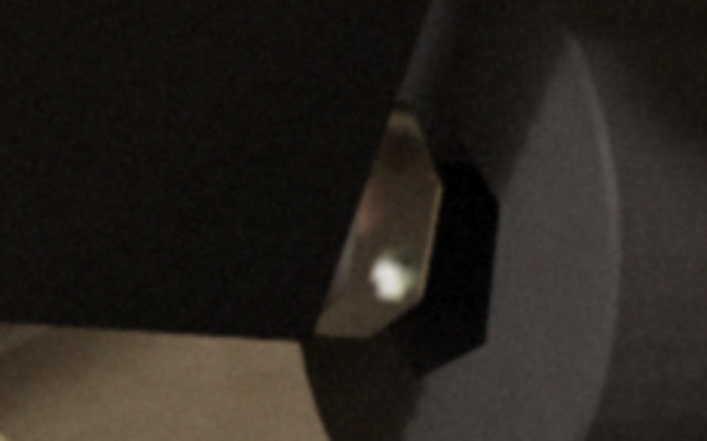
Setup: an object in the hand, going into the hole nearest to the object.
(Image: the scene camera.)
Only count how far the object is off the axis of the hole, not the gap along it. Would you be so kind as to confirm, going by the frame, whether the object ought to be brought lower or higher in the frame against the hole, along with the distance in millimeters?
Lower, 2.0 mm

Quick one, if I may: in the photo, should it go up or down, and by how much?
Down, 2.0 mm

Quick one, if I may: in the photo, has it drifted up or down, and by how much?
Up, 2.0 mm

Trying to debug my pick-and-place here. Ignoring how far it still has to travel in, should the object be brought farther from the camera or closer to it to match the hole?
Closer

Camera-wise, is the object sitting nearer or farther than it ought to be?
farther

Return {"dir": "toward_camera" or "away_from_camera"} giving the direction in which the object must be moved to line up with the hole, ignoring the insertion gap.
{"dir": "toward_camera"}

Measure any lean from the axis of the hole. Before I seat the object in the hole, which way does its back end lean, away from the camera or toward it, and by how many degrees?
Away from the camera, by 7 degrees.

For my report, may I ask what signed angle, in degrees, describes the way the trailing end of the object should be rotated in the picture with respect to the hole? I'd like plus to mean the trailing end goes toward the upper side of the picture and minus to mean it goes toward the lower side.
-6°

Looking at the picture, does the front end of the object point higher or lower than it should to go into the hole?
lower

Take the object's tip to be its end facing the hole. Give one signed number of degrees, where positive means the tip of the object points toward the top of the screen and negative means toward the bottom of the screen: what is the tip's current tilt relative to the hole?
-6
